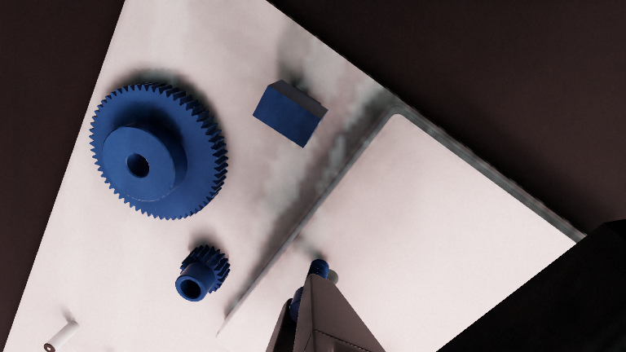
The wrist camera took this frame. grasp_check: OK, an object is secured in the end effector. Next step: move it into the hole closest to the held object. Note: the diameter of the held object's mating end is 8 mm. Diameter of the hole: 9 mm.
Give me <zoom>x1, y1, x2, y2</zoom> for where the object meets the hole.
<zoom>290, 190, 390, 290</zoom>
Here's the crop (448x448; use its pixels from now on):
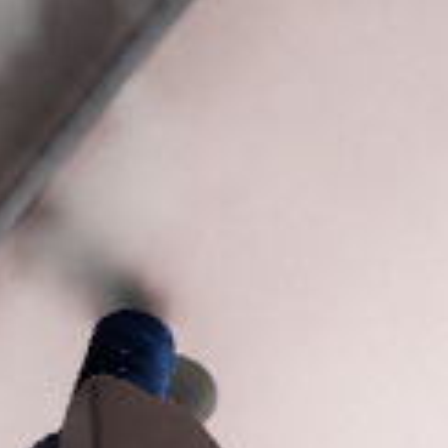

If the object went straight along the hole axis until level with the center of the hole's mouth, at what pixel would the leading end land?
(139, 325)

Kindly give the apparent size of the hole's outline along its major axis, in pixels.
93 px

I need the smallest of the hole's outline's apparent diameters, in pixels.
73 px

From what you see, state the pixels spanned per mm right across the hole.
10.3

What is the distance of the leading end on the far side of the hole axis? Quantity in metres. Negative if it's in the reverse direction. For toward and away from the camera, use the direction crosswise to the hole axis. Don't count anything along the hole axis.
-0.0066

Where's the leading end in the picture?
(133, 342)

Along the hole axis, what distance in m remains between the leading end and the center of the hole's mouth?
0.0028 m

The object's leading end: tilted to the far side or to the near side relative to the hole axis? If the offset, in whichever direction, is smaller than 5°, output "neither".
neither

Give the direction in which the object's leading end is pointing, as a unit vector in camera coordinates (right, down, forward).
[0.19, -0.37, 0.91]

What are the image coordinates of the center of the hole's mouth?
(171, 392)

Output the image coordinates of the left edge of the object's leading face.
(92, 330)
